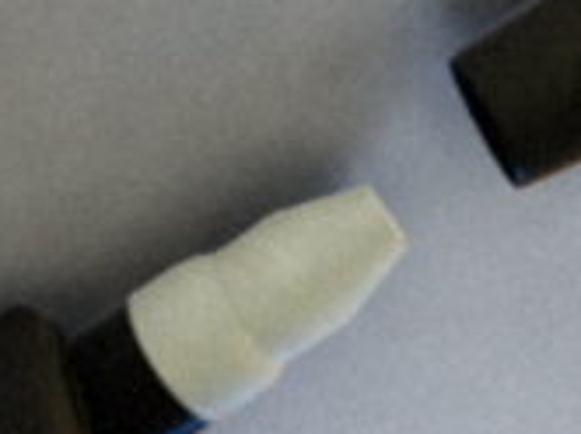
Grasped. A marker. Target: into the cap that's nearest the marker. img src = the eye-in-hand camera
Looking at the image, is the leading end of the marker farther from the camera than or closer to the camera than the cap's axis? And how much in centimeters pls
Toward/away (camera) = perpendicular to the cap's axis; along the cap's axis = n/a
Unclear from this view: probably between 0.3 cm farther and 1.6 cm farther. A closer look or another angle would help.

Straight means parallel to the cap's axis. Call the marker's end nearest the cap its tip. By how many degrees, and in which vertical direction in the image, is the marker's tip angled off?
7° up

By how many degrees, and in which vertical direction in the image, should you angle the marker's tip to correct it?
7° down

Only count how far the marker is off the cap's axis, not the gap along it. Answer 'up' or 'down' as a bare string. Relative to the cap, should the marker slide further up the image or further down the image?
up

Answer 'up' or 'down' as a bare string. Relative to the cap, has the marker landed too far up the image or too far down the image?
down

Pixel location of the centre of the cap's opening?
(485, 121)

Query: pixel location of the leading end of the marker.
(387, 215)

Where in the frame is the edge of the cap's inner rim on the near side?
(493, 115)

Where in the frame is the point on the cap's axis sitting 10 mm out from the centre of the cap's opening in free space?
(397, 168)

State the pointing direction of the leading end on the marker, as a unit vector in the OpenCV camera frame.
[0.81, -0.57, -0.13]

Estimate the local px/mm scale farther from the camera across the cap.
1.2

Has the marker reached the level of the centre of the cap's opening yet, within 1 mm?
no

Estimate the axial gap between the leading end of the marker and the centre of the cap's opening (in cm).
1.3

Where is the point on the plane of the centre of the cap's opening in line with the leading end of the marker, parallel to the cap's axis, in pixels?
(494, 158)

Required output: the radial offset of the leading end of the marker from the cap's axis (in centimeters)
1.0
